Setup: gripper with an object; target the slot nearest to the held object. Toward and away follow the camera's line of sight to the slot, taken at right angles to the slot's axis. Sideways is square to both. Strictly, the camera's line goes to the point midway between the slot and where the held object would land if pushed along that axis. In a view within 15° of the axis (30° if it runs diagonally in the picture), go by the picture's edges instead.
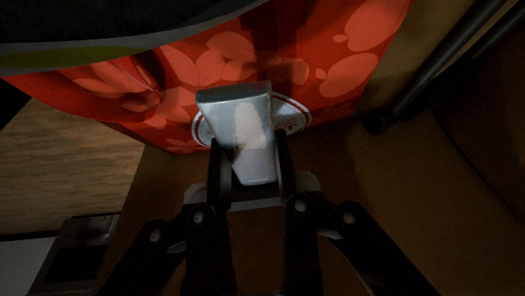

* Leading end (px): (259, 179)
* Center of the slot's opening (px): (254, 183)
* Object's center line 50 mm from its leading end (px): (249, 147)
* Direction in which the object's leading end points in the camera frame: [0.10, 0.53, 0.84]
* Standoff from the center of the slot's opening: 1.7 mm
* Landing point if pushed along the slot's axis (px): (259, 179)
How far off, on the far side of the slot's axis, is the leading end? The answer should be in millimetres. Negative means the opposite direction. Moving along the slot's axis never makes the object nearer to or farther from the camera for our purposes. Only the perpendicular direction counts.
1.4
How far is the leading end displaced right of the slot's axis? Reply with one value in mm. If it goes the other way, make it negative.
5.2
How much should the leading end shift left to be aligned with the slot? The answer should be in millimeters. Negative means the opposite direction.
5.2
